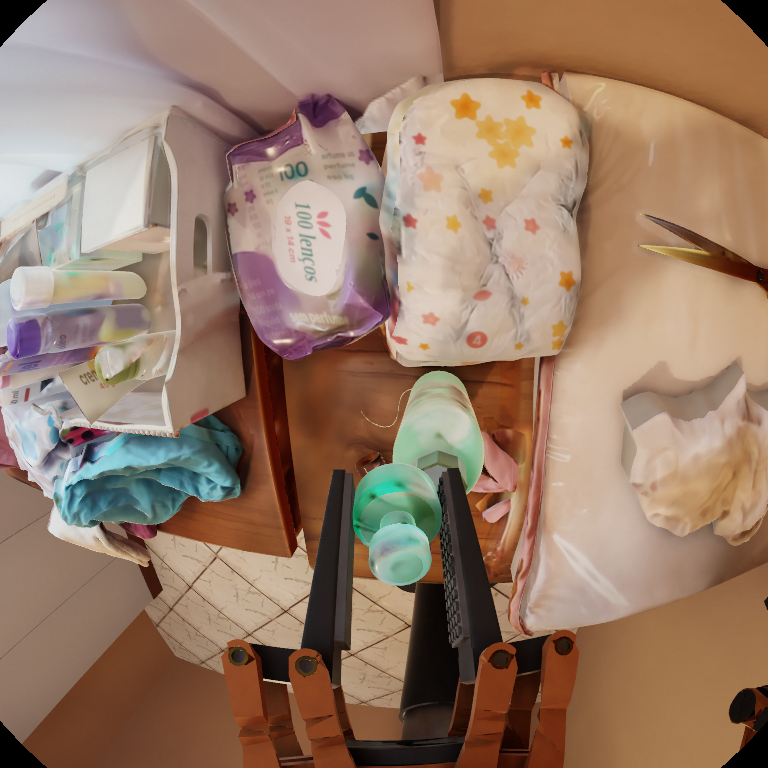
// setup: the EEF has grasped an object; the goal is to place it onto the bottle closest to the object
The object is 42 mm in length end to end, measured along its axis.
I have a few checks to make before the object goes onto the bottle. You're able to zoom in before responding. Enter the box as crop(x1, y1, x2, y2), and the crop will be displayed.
crop(300, 370, 500, 570)
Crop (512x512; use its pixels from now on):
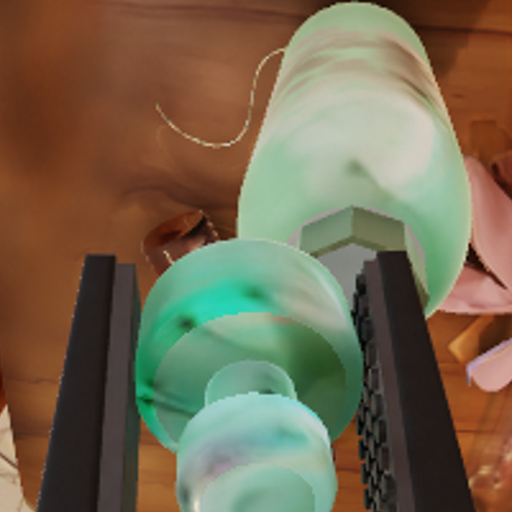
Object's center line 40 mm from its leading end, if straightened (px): [205, 494]
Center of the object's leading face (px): [245, 330]

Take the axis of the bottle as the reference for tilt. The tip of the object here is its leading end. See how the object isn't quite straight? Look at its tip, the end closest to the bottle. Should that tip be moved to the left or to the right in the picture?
Right
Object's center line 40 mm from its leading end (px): [257, 494]

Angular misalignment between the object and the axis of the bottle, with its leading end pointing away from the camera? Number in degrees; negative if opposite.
1

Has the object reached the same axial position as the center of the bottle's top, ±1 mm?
No
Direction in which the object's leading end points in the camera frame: [-0.01, -0.21, 0.98]

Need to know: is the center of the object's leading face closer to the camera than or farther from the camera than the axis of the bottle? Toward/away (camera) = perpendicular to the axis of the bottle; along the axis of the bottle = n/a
Closer
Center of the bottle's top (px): [354, 302]
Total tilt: 9°
